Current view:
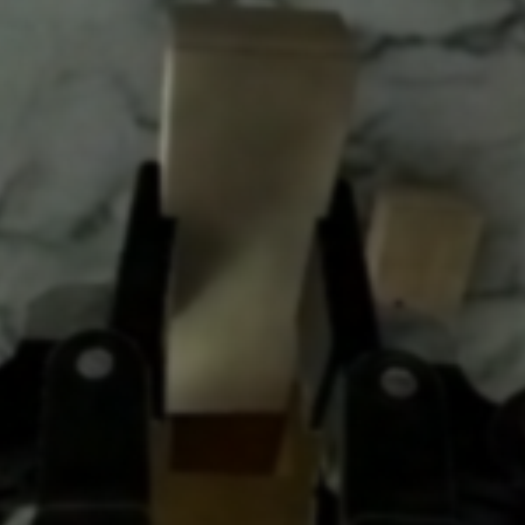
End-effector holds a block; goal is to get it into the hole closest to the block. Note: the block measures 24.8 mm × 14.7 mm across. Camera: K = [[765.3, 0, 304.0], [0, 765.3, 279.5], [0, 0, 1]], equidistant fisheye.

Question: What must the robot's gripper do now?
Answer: Tilt the block's tail end 3° towards the camera, pivoting on its leading end. Roll it 6° clockwise, as seen from its tail end. Move the block 4.0 mm right and 3.8 mm towards the camera. Then guide it straight in.
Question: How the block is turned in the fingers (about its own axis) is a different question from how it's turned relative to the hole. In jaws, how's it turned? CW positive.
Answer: -6°
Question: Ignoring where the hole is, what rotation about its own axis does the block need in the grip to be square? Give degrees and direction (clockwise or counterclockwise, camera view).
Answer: 6° clockwise
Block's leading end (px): (218, 383)
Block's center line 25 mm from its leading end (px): (228, 294)
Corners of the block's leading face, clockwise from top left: (154, 356), (275, 354), (285, 411), (157, 415)
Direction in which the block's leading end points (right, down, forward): [-0.15, 0.72, 0.68]
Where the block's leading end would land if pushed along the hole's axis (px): (213, 424)
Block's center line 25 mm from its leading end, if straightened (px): (230, 299)
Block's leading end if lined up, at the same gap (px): (236, 402)
